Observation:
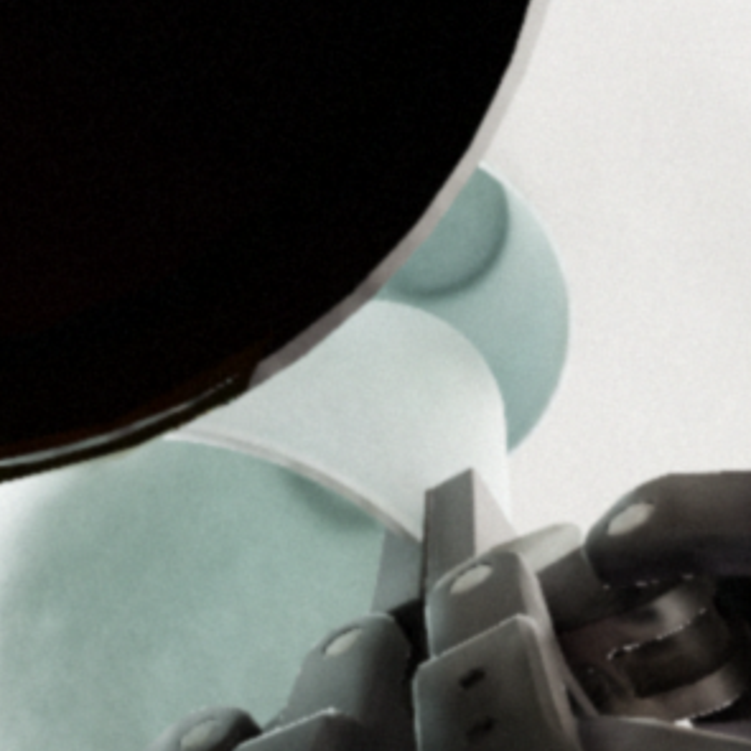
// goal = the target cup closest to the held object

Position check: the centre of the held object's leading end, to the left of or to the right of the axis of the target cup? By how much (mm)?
right, 8 mm
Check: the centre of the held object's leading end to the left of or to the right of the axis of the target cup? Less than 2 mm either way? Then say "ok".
right
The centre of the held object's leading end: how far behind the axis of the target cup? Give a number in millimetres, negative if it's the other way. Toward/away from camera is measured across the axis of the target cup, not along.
18
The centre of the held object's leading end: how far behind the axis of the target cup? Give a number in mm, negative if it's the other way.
18
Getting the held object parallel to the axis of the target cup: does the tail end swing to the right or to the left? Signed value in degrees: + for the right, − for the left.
5
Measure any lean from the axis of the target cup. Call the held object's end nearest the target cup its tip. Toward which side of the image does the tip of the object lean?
Right
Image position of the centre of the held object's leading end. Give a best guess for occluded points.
(381, 417)
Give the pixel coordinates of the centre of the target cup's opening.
(378, 323)
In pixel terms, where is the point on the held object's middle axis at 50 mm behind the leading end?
(329, 504)
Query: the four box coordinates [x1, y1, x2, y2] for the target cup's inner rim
[194, 136, 566, 494]
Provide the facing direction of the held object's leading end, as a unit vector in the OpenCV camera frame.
[0.18, -0.08, 0.98]
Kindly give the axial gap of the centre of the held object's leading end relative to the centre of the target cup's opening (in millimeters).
8 mm
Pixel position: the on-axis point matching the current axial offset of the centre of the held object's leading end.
(374, 332)
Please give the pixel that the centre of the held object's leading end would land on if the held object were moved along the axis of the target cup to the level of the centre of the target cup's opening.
(385, 406)
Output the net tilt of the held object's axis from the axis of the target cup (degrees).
5 degrees
